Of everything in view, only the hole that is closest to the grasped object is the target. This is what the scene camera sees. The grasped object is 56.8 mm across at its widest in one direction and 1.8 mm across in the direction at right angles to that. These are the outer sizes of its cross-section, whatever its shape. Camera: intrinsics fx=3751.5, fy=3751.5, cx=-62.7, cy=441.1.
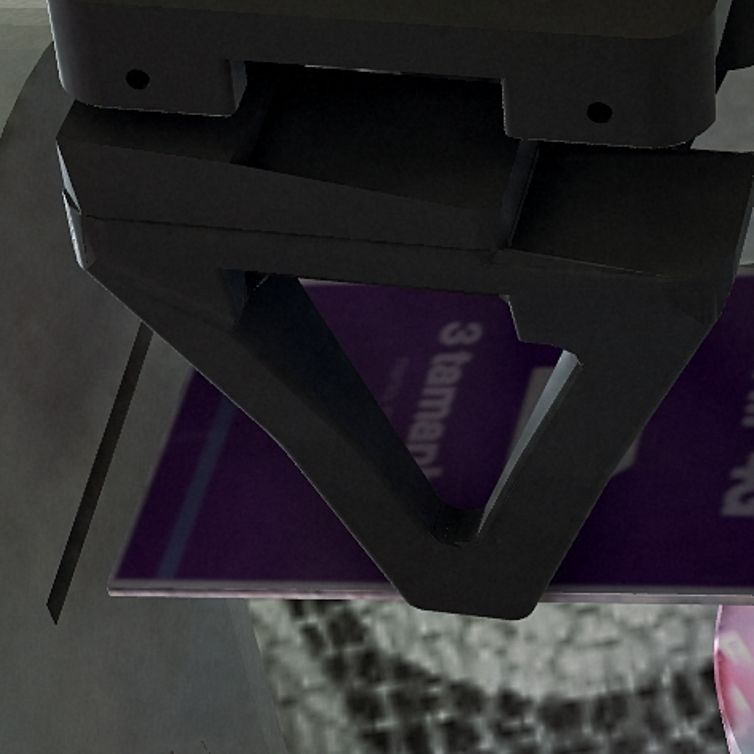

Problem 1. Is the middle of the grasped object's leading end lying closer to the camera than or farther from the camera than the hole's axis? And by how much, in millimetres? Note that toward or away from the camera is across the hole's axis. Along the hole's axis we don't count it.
2.1 mm closer
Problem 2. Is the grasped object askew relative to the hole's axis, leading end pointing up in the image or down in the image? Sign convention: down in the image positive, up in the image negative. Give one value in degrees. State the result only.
4
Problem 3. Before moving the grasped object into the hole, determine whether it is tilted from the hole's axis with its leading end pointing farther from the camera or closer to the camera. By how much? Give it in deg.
1° farther
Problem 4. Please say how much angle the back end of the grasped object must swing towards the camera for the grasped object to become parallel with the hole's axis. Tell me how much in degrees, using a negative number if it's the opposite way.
-1
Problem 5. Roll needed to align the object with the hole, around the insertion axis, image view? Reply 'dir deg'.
ccw 10
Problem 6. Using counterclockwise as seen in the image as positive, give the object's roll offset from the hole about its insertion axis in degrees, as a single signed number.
-10
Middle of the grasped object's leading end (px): (168, 432)
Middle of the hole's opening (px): (115, 424)
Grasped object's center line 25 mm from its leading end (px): (358, 431)
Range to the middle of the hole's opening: 47.7 cm
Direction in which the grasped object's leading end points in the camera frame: [-0.91, 0.00, 0.41]
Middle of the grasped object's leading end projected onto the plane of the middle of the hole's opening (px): (108, 428)
